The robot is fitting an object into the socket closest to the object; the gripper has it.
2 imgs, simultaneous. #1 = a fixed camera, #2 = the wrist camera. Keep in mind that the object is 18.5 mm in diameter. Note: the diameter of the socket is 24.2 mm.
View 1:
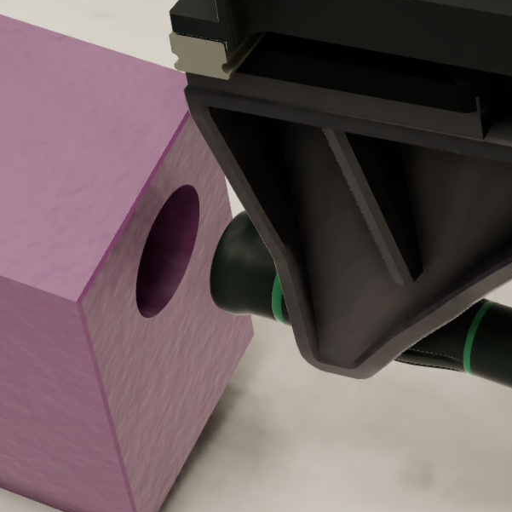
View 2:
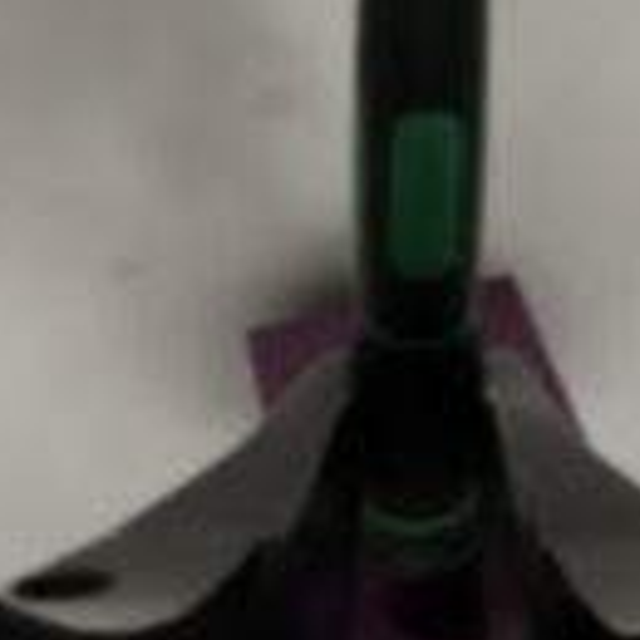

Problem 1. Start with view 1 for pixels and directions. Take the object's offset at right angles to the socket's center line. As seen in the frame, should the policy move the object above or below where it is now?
Below

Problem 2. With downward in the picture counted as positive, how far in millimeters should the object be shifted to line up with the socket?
+2.5 mm

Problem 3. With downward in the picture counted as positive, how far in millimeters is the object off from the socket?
-2.5 mm

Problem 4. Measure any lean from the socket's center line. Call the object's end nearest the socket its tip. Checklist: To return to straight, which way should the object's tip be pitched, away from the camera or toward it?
The tip should be pitched 6° toward the camera.

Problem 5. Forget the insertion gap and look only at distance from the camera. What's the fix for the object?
Move it toward the camera.

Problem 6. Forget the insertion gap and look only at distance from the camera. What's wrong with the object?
Too far from the camera.

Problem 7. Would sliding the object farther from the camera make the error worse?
Yes
